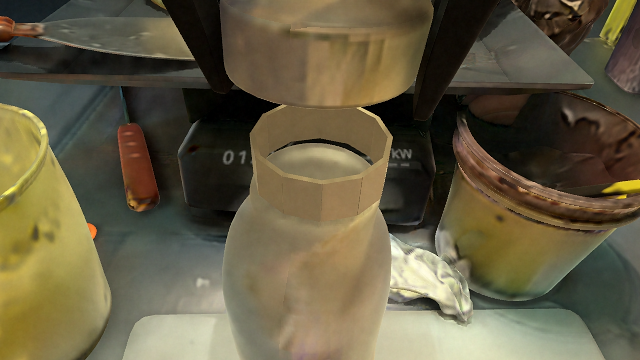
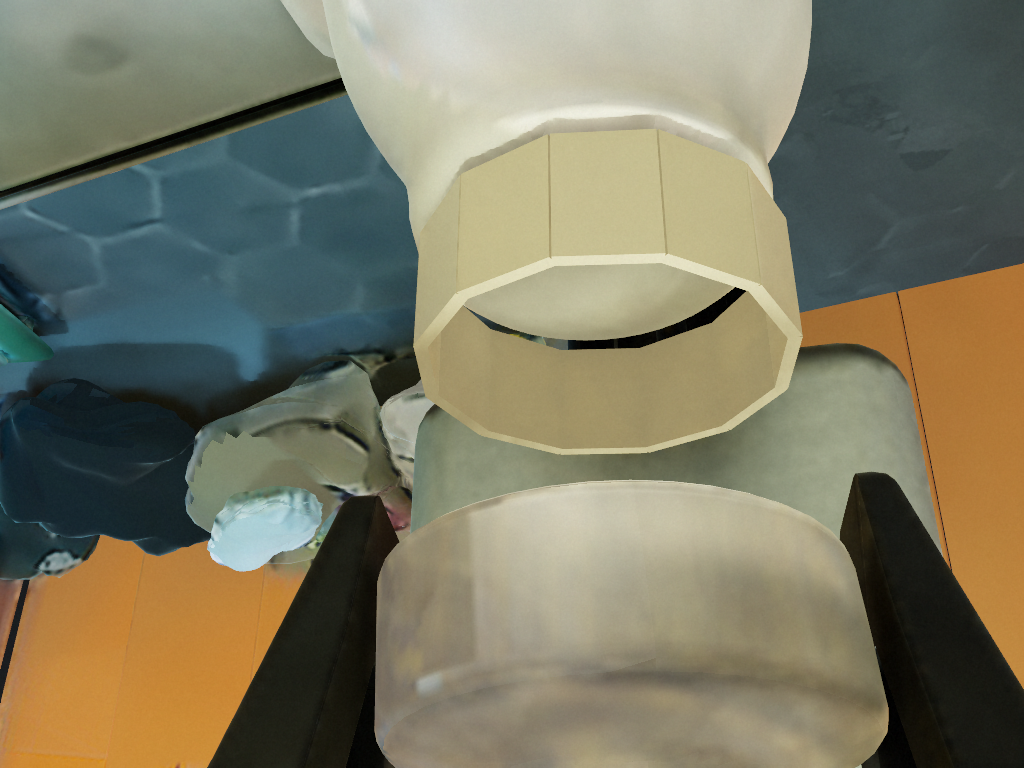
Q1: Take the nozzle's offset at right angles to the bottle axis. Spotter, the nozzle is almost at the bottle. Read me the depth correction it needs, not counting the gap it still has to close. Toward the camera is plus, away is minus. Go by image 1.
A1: -2.6 mm

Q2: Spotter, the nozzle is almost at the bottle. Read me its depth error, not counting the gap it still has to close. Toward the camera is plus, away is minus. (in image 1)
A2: +2.6 mm

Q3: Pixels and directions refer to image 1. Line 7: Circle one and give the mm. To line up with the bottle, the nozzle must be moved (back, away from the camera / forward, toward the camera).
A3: Back, away from the camera, 2.6 mm

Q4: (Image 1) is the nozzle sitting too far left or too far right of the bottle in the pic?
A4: too far left

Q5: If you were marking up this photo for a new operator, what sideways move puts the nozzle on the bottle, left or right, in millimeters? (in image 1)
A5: Right, 0.8 mm
